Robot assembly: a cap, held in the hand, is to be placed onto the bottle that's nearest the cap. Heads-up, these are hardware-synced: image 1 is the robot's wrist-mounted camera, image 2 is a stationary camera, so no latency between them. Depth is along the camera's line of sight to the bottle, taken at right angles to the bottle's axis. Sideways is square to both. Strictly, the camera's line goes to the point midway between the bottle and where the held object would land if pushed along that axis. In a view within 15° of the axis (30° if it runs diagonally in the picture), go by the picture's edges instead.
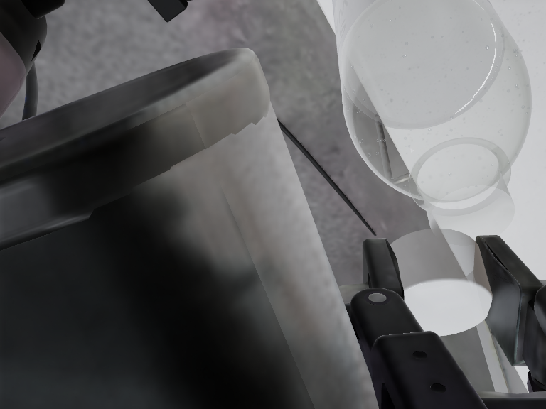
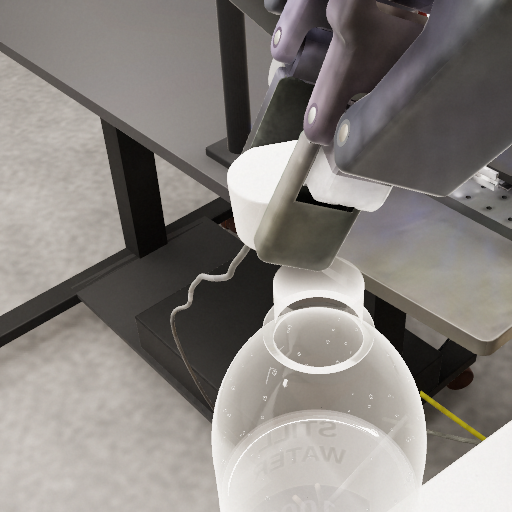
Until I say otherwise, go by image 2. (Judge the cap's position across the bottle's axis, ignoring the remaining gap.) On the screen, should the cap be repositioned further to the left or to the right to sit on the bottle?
It should be repositioned further to the right.
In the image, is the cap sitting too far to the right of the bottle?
No
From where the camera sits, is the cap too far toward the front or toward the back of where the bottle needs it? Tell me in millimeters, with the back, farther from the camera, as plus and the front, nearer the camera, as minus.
+13 mm
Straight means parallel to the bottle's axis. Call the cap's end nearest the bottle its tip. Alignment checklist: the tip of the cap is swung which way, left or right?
right
